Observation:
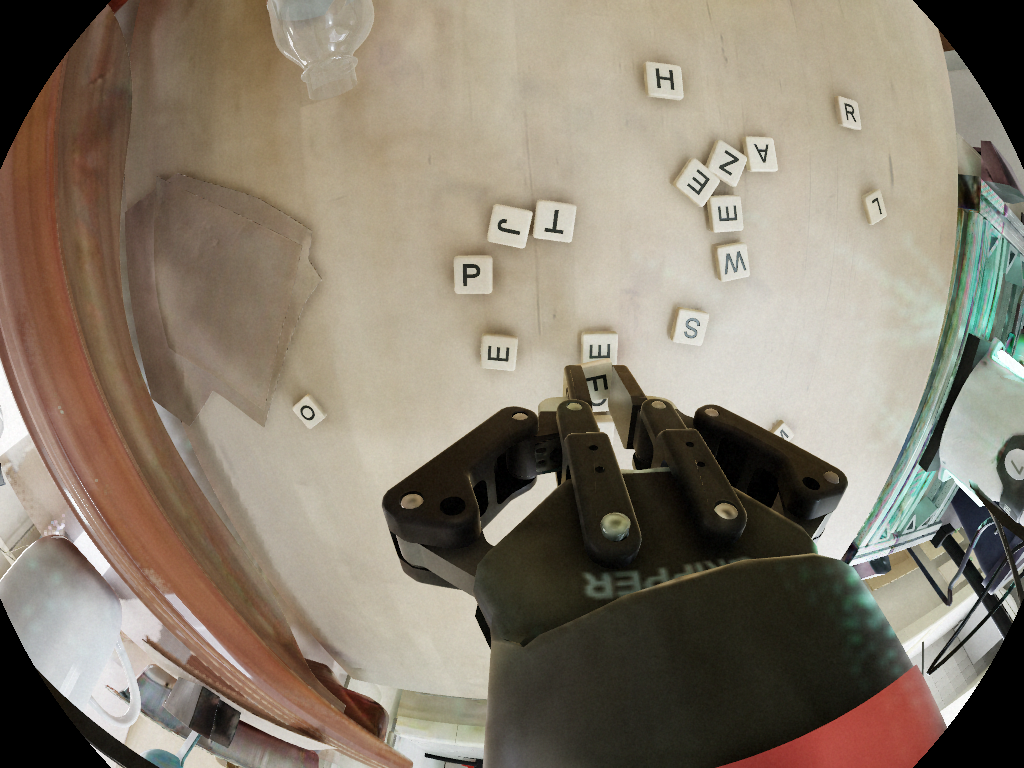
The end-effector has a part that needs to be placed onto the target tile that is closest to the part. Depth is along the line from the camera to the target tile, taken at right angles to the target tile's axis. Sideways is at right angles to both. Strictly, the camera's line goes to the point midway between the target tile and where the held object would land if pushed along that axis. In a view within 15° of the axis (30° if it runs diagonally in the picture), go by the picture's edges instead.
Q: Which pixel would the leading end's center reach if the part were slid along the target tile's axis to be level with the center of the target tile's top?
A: (585, 355)
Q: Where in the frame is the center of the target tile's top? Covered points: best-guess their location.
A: (600, 350)
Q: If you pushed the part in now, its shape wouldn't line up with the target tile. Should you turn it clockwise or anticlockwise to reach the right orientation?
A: Turn it clockwise.
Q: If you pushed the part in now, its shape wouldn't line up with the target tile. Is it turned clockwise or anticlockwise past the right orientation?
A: It's turned anticlockwise past it.
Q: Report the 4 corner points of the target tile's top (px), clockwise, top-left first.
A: (582, 333), (618, 333), (617, 367), (581, 368)
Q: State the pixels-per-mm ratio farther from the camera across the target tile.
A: 1.8
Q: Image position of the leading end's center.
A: (592, 379)
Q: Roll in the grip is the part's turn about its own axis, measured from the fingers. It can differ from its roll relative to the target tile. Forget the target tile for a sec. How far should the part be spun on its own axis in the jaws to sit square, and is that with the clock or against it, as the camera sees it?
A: 14 degrees with the clock
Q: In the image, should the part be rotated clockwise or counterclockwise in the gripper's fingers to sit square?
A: clockwise
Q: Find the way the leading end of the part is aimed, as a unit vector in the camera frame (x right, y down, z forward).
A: [0.03, -0.51, 0.86]
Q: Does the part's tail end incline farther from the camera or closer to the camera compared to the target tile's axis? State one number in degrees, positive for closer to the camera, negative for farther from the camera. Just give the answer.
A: -5
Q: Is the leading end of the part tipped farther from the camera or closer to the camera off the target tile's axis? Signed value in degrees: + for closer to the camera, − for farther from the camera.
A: +5
